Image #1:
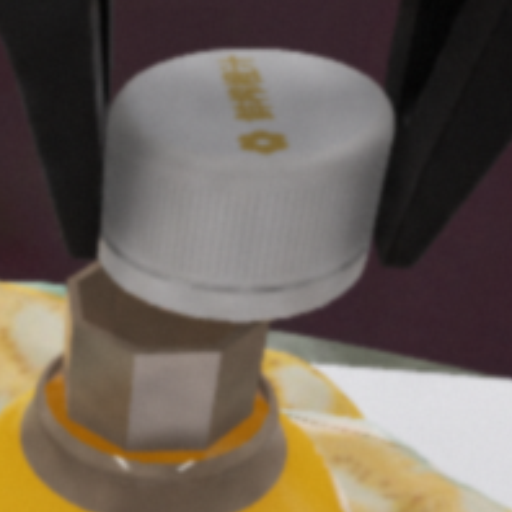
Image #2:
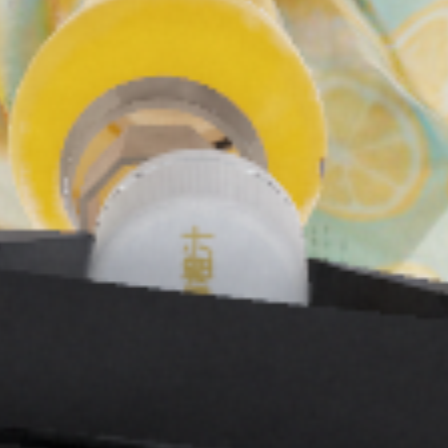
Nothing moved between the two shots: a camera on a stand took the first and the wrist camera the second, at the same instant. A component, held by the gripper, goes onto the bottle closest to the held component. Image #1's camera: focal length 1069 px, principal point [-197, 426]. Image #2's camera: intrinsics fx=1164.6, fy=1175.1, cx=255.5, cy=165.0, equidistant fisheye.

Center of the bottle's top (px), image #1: [164, 297]
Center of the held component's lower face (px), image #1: [225, 246]
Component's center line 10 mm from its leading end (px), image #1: [237, 174]
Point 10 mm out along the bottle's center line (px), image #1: [172, 229]
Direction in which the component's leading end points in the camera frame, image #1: [0.13, 0.74, 0.66]
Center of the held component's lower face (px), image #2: [199, 248]
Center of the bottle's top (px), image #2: [156, 230]
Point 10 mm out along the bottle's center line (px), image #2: [153, 256]
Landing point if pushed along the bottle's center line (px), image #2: [199, 230]
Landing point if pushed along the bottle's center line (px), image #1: [218, 295]
